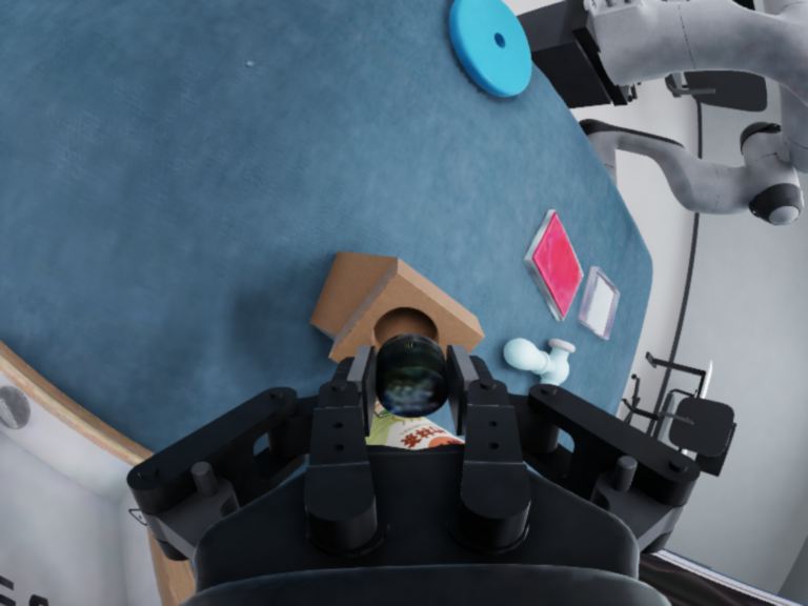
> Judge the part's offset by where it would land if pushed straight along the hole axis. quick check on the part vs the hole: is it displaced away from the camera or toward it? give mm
toward the camera, 3.6 mm

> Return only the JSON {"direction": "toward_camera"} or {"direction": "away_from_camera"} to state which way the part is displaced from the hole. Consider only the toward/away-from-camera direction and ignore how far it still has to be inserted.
{"direction": "toward_camera"}

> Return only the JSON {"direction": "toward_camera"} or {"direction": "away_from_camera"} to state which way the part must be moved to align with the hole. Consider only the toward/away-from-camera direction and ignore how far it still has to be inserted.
{"direction": "away_from_camera"}

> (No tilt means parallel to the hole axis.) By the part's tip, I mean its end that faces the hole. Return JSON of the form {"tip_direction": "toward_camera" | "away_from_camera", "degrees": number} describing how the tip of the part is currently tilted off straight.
{"tip_direction": "toward_camera", "degrees": 12}

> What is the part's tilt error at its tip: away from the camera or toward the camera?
The tip is off by 12° toward the camera.

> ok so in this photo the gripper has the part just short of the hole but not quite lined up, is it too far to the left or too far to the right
too far to the right
